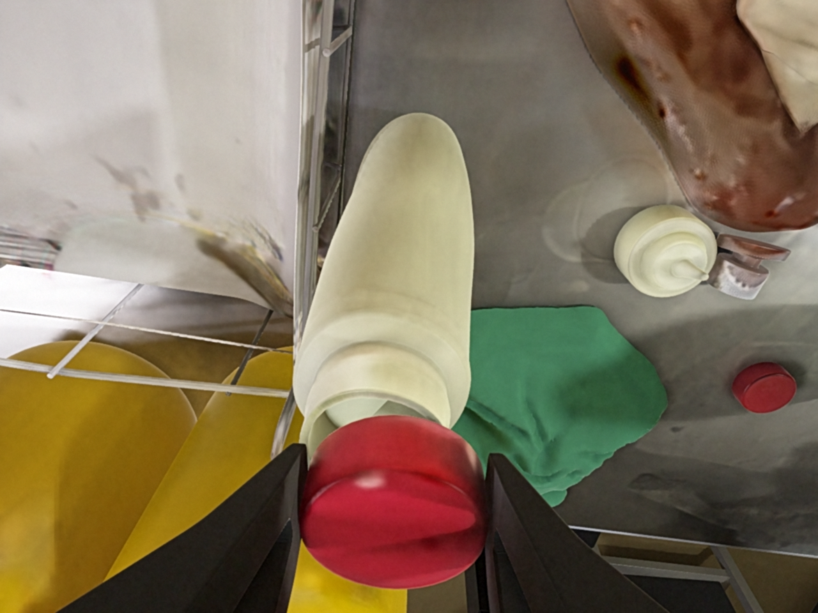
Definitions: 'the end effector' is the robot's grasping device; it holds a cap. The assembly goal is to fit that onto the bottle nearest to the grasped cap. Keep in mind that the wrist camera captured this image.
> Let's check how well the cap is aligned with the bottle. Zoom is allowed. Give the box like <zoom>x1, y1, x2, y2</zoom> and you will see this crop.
<zoom>170, 253, 530, 613</zoom>
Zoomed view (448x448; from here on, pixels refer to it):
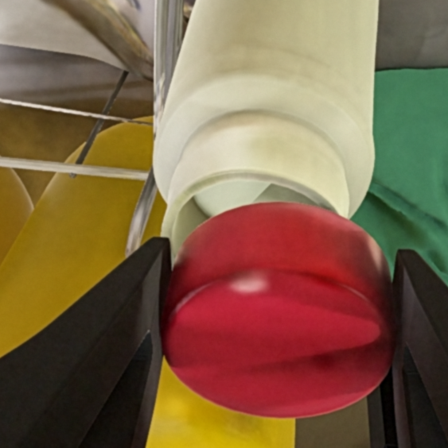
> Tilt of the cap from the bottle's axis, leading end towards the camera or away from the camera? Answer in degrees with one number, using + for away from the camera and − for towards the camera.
-1
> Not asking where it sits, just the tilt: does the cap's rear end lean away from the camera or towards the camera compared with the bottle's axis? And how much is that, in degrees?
Away, 1 degree
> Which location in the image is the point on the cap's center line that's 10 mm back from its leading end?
(278, 332)
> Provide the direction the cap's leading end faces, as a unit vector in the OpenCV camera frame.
[0.03, -0.50, 0.87]
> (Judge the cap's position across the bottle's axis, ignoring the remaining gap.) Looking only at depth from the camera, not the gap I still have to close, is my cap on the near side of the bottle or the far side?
It's on the far side.
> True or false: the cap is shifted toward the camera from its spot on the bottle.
False
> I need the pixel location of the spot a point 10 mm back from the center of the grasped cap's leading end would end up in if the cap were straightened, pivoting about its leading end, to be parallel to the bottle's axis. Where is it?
(278, 331)
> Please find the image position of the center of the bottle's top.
(253, 245)
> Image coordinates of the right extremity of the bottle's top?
(347, 253)
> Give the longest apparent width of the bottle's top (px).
189 px
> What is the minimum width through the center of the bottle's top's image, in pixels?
138 px
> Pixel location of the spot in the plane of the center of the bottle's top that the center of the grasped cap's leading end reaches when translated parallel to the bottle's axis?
(282, 273)
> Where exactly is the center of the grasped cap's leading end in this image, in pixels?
(281, 283)
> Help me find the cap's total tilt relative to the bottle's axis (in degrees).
1 degree
